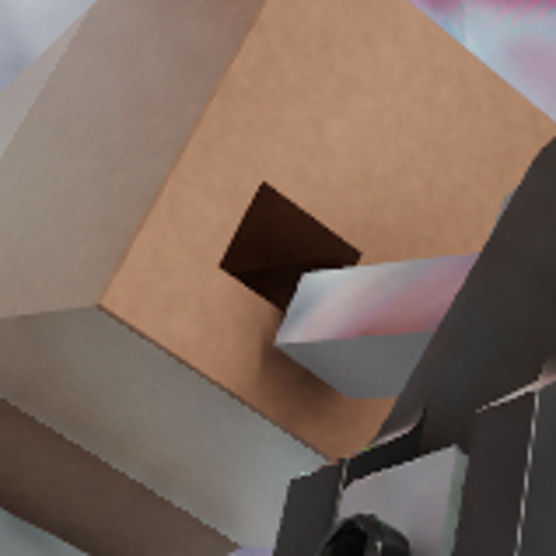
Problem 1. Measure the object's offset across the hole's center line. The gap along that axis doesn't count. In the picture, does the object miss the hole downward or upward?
It misses downward in the picture.
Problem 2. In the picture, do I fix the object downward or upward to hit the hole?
Fix it upward in the picture.
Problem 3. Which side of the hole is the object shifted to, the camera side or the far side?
The far side, 1.2 mm.
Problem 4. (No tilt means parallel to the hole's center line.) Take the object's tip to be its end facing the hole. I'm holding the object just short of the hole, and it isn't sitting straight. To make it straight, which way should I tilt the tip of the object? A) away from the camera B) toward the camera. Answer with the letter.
A
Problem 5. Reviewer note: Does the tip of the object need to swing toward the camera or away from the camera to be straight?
The tip needs to swing 8.2° away from the camera.
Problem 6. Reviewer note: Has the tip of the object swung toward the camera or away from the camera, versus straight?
The tip has swung 8.2° toward the camera.
